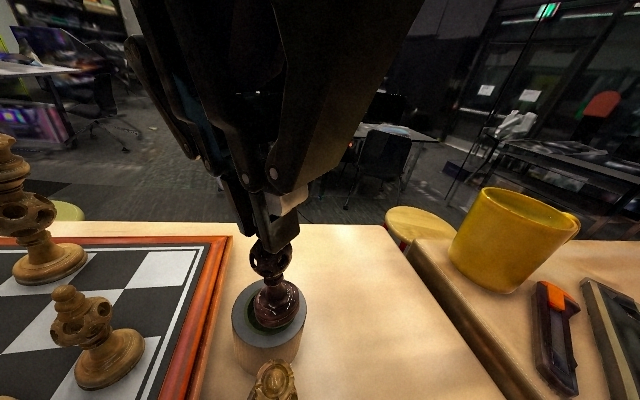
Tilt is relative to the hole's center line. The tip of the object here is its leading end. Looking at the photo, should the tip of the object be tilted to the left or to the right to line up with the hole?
To the left.
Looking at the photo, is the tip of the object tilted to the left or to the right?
To the right.
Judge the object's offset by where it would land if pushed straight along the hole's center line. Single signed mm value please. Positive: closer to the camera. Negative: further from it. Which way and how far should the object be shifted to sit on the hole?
-3.1
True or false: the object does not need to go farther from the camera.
False
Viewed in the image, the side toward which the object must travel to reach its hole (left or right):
Left
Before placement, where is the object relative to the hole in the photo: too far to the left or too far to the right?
It's too far to the right.
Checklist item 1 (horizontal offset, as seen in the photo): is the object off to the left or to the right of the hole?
Right
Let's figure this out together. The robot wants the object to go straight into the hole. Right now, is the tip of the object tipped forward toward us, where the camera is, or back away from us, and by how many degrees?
Forward toward us, 6 degrees.
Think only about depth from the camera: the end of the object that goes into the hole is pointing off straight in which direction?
Toward the camera
